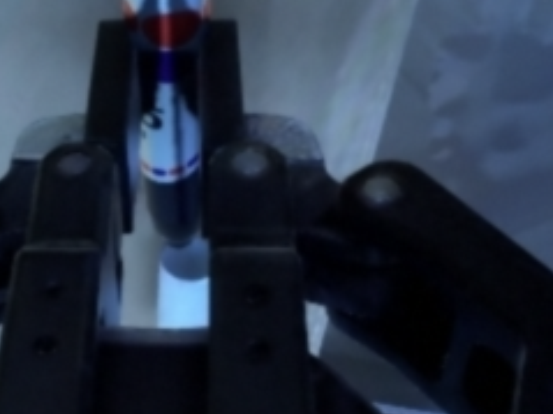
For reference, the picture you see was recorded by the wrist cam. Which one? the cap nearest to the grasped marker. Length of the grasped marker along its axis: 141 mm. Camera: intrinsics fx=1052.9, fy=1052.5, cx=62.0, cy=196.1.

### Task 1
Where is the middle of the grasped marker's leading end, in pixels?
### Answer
(178, 246)

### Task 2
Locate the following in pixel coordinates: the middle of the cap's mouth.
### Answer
(189, 258)

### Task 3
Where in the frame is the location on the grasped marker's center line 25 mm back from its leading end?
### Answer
(176, 192)

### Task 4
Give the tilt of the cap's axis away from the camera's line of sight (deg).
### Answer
42 deg

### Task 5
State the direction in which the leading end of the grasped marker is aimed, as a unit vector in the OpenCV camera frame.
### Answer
[0.12, 0.52, 0.85]

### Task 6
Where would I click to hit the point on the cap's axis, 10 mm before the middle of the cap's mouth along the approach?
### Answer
(191, 230)

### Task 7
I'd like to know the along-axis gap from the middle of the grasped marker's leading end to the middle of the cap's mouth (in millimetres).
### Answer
1.7 mm

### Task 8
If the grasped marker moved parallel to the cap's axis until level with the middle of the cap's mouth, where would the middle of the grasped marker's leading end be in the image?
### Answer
(178, 250)

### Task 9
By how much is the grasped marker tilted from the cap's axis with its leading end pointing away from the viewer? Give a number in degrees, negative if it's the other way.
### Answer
14

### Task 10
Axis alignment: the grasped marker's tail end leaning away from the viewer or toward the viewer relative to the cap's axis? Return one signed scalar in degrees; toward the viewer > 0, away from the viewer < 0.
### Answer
14

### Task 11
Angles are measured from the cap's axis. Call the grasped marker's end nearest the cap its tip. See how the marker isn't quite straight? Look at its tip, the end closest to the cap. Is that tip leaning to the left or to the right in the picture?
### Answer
Right

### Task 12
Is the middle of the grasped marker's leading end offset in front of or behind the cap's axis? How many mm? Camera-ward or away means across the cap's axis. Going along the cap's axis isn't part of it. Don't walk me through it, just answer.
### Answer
Behind, 2.3 mm

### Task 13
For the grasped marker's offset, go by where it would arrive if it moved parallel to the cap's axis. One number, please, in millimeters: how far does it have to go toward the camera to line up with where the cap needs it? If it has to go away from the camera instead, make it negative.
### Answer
+2.3 mm
